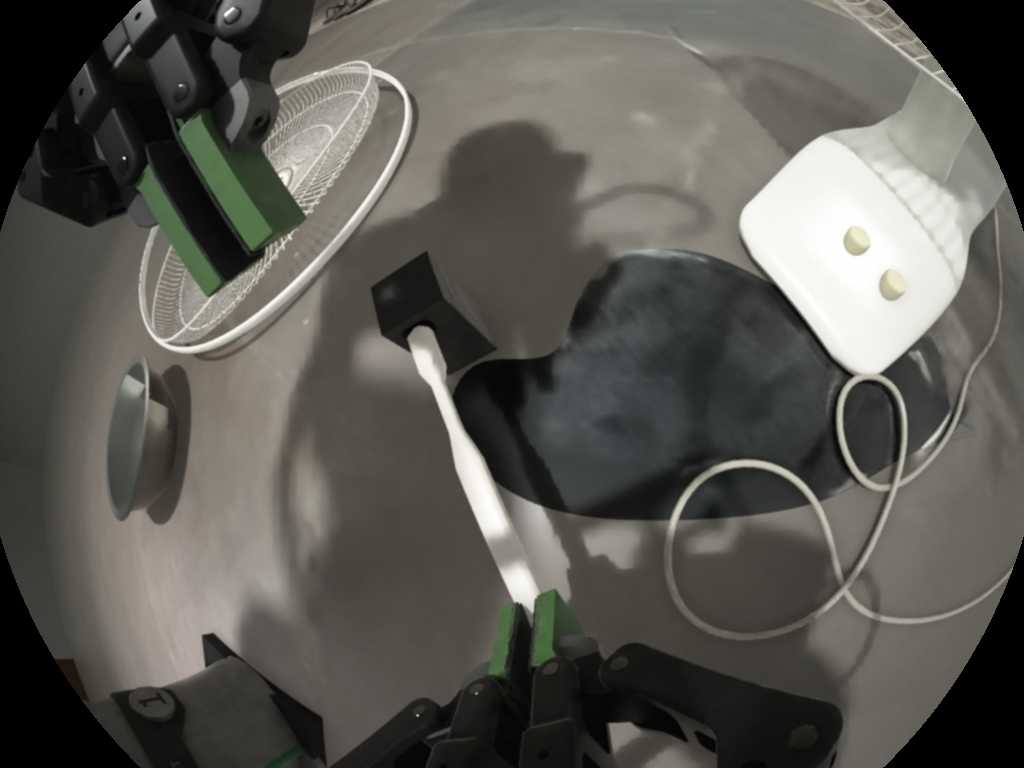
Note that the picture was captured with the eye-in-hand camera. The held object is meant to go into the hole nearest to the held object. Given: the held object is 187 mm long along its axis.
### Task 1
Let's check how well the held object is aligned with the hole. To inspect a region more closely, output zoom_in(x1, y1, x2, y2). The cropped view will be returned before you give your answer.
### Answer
zoom_in(360, 280, 470, 390)
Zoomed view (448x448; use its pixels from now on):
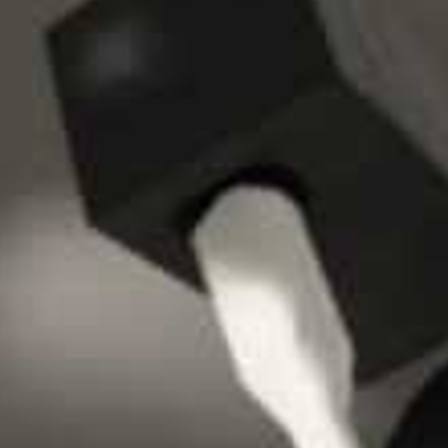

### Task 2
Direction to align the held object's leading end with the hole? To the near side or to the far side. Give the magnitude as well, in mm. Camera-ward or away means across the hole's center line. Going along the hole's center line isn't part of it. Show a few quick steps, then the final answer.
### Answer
Leading end at (236, 200), hole at (241, 208)
Gap along the axis ≈ 2.3 mm
Pushed straight in, it lands at (231, 184)
Its miss has a component of 26.0 px to the near side
Scale that way ≈ 4.63 px/mm
Offset = 26.0 / 4.63 = 5.6 mm
Final answer: 5.6 mm to the far side

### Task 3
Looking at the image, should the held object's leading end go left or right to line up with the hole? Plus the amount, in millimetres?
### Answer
0.3 mm right

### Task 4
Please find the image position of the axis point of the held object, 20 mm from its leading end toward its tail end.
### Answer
(286, 336)

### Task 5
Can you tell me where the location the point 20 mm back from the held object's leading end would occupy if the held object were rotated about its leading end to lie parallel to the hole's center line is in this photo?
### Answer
(281, 341)

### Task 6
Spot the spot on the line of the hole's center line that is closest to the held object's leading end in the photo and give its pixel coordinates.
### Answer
(246, 223)

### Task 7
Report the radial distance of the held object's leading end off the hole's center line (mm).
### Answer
5.6

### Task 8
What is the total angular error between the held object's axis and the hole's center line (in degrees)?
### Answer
3
